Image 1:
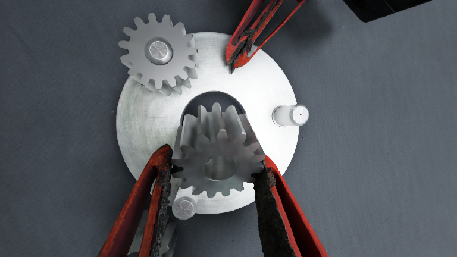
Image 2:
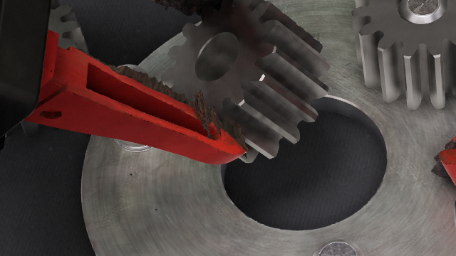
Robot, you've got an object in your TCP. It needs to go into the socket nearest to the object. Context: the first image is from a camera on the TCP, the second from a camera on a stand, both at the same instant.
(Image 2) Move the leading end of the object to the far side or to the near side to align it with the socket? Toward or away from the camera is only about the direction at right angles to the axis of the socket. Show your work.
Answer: Leading end at (272, 97), socket at (303, 159)
Gap along the axis ≈ 29.4 mm
Pushed straight in, it lands at (284, 157)
Its miss has a component of 5.7 px to the far side
Scale that way ≈ 2.63 px/mm
Offset = 5.7 / 2.63 = 2.2 mm
Answer: Near side
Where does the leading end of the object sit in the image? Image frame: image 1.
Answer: (215, 136)
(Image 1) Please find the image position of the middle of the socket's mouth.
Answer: (215, 125)
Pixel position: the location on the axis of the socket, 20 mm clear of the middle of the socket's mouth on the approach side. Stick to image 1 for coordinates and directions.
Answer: (217, 125)
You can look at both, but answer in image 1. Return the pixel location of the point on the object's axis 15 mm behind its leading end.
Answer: (217, 153)
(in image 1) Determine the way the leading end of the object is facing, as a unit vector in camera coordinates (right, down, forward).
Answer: [-0.15, -0.55, 0.82]
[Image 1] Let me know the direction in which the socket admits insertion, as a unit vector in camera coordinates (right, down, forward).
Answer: [-0.15, -0.04, 0.99]
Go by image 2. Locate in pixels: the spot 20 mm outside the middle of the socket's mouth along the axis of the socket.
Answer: (295, 119)
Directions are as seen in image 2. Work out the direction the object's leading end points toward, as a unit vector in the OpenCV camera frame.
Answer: [0.63, 0.43, 0.65]
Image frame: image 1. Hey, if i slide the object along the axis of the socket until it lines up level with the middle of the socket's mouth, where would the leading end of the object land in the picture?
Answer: (212, 132)
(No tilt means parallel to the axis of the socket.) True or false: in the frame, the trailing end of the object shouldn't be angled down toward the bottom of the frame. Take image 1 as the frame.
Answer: True
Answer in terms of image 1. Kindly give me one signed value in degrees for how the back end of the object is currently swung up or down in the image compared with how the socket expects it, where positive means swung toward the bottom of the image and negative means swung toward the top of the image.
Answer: +31°
